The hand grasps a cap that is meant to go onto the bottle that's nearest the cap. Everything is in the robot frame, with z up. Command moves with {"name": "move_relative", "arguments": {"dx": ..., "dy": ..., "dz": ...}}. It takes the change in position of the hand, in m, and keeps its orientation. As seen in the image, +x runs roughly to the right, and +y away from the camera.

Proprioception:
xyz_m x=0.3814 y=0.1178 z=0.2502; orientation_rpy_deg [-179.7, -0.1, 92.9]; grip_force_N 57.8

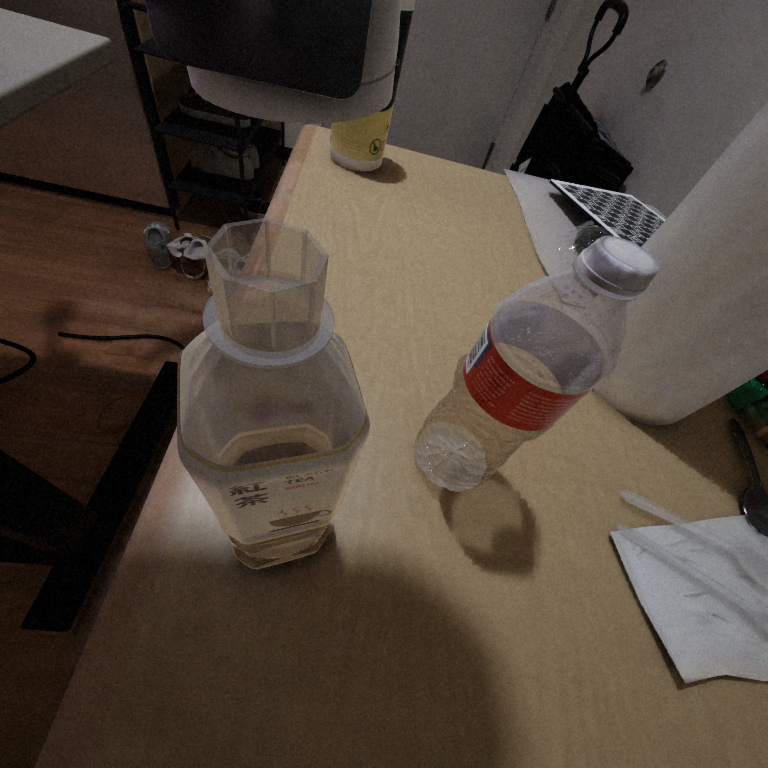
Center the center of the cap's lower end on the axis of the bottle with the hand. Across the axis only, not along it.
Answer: {"name": "move_relative", "arguments": {"dx": -0.0048, "dy": -0.0030, "dz": 0.0000}}

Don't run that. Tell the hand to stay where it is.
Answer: {"name": "move_relative", "arguments": {"dx": 0.0000, "dy": 0.0000, "dz": 0.0000}}
